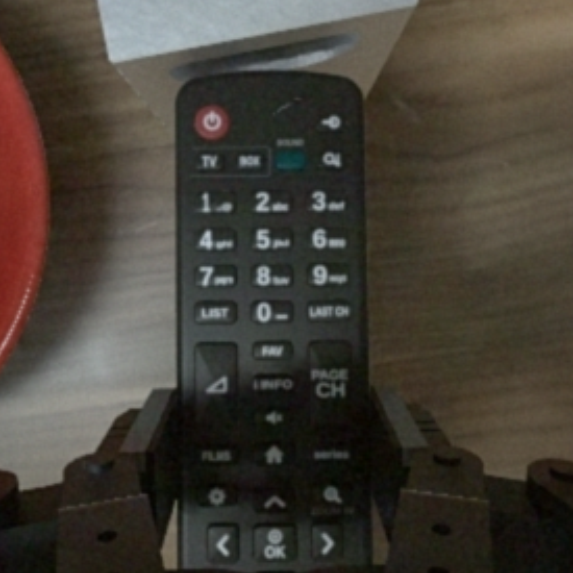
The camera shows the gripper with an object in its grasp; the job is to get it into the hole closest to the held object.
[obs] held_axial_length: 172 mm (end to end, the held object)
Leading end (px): (269, 75)
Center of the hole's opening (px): (265, 61)
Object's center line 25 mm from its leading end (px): (271, 178)
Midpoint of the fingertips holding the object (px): (273, 432)
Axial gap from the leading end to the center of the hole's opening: 4.0 mm
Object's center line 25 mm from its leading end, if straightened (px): (289, 176)
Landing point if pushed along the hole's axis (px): (266, 58)

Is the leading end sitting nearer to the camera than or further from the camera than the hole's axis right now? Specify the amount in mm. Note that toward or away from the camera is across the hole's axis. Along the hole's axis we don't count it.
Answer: 2.1 mm nearer

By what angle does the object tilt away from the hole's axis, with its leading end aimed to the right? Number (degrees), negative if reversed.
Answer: 10

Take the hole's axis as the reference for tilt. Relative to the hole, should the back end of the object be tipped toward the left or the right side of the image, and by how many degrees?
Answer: Toward the right side, 10 degrees

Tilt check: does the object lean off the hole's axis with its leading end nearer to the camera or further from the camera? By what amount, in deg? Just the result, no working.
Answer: 1 degree further
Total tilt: 10 degrees
